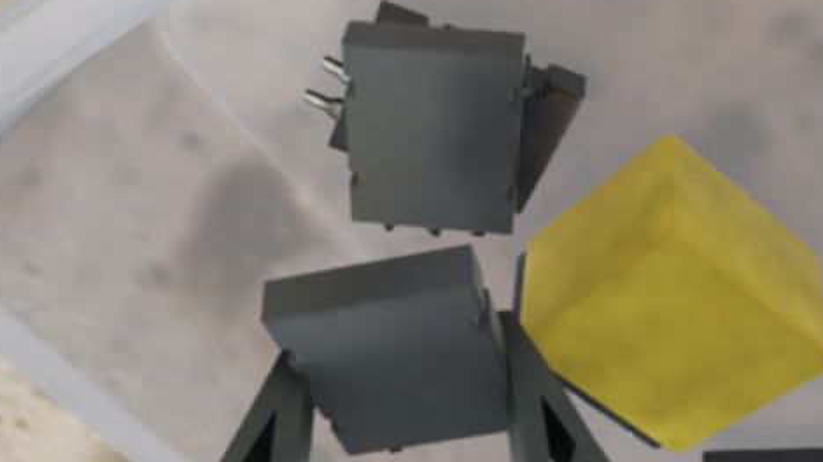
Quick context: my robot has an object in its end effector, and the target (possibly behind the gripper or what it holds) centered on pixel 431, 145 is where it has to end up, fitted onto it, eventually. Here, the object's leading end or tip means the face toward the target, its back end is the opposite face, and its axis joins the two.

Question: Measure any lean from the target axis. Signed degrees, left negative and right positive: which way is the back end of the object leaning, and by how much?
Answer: +10°
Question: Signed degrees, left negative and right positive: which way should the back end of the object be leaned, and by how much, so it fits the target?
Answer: -10°
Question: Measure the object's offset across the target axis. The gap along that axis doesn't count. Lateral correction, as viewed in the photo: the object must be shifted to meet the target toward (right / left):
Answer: Left
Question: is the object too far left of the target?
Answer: no
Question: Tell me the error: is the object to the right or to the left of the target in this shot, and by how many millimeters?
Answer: To the right, 1.4 millimeters
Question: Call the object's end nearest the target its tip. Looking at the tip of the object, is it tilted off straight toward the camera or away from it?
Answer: Toward
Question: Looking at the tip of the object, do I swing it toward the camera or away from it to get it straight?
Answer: Away
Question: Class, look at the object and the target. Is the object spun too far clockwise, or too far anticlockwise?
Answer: anticlockwise
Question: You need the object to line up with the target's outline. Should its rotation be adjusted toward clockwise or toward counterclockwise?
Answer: It should be adjusted toward clockwise.
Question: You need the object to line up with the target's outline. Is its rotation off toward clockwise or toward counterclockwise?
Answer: It's off toward counterclockwise.
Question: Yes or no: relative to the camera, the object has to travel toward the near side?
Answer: Yes
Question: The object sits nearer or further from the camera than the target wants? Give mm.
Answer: Further, 5.3 mm.
